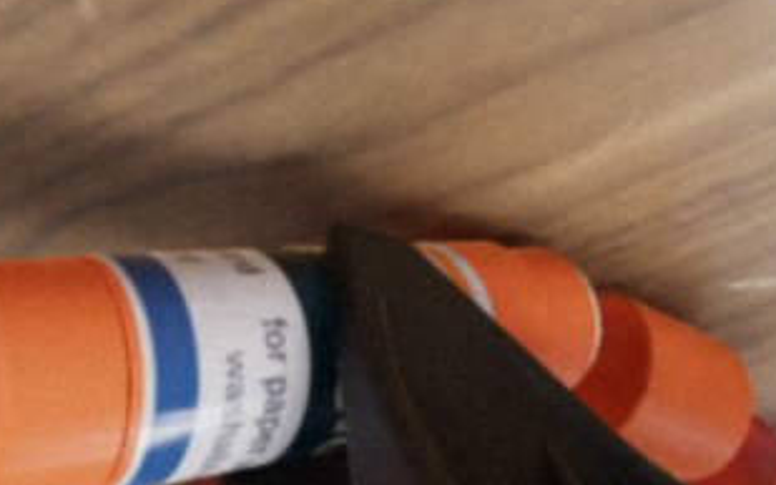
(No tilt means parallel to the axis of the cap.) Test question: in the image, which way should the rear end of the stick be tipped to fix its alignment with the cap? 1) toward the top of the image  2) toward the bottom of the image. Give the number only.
1
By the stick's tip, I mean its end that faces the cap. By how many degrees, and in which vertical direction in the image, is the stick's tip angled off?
19° up
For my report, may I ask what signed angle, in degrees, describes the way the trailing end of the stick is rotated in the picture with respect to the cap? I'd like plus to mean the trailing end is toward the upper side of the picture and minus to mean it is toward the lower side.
-19°
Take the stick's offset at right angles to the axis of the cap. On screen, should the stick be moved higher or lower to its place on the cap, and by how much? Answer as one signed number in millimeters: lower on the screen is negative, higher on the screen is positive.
-4.5 mm
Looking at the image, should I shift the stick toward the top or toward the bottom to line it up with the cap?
Shift it toward the bottom of the image.
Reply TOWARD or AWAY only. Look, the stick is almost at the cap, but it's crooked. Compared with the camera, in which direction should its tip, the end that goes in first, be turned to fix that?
TOWARD
